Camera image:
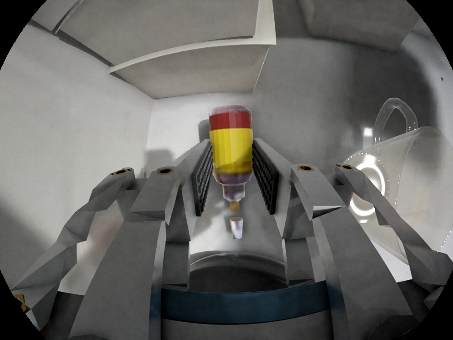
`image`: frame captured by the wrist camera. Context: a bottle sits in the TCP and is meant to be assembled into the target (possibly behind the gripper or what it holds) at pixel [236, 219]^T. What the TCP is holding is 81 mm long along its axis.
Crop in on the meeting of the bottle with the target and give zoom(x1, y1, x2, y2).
zoom(180, 160, 280, 260)
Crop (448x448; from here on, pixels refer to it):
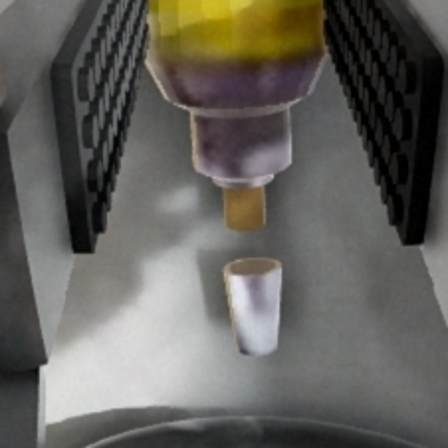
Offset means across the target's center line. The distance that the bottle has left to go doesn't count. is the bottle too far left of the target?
yes
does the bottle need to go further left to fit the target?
no
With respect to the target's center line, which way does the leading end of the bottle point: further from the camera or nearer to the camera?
Further
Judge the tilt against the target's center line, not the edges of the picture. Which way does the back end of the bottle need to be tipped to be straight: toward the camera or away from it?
The back end needs to be tipped away from the camera.
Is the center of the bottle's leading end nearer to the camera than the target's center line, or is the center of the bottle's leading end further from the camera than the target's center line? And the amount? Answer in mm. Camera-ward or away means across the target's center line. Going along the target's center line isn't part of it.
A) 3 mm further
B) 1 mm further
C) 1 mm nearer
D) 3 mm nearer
A
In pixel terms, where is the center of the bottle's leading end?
[245, 223]
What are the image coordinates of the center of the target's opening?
[252, 267]
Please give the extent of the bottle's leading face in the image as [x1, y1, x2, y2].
[225, 216, 265, 231]
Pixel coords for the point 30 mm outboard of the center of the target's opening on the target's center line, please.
[243, 104]
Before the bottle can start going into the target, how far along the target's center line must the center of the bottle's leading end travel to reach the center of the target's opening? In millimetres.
8 mm
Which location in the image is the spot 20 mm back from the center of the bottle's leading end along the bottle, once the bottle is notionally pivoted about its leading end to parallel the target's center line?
[239, 116]
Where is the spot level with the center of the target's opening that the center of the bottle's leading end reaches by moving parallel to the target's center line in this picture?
[247, 262]
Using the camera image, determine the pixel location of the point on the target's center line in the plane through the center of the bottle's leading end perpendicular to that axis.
[250, 227]
